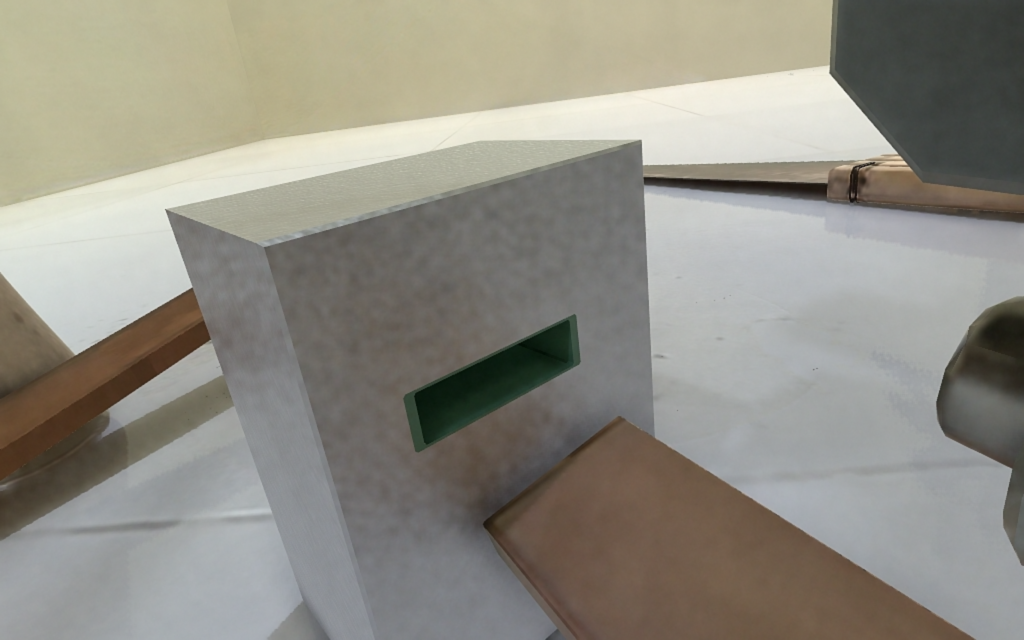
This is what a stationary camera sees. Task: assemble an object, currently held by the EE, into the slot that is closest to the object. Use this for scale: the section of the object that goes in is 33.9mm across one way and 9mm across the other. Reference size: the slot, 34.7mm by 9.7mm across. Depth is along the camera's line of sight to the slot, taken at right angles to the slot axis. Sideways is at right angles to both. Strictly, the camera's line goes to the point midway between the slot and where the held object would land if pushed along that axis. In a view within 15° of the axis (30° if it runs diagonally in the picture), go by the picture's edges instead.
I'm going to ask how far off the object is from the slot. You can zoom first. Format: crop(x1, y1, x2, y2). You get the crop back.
crop(440, 80, 1000, 640)
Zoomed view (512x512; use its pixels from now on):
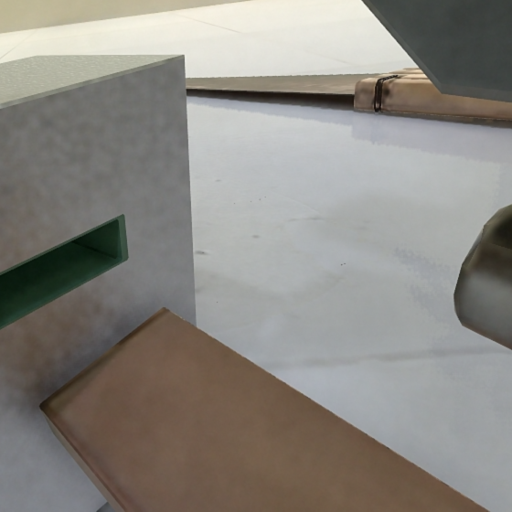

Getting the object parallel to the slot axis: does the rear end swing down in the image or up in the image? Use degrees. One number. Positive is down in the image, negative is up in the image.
-7

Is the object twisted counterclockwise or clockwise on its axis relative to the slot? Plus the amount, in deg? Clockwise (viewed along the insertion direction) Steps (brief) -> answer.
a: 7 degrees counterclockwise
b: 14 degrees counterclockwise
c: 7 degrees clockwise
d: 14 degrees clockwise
Across its leading end, its midline runs from (42, 415) to (168, 320)
Matched to the slot, that would run from (37, 400) to (171, 334)
So it's rolled about 14° counterclockwise
Final answer: b

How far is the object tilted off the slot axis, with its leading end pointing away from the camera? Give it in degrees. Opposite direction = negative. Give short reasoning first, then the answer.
If it were straight, the object would be seen about 53° from end-on
It's seen about 47° from end-on
Its rear end leans 53 - 47 = 6° toward the camera, so its leading end points away from the camera
Final answer: 6

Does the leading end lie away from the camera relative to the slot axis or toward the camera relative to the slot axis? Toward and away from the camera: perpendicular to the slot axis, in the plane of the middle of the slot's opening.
Away
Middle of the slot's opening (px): (57, 272)
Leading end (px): (108, 365)
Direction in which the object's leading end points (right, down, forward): [-0.50, -0.27, 0.82]
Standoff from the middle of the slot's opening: 4.3 mm
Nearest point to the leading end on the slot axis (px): (71, 278)
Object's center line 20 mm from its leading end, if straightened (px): (185, 410)
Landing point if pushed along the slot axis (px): (94, 357)
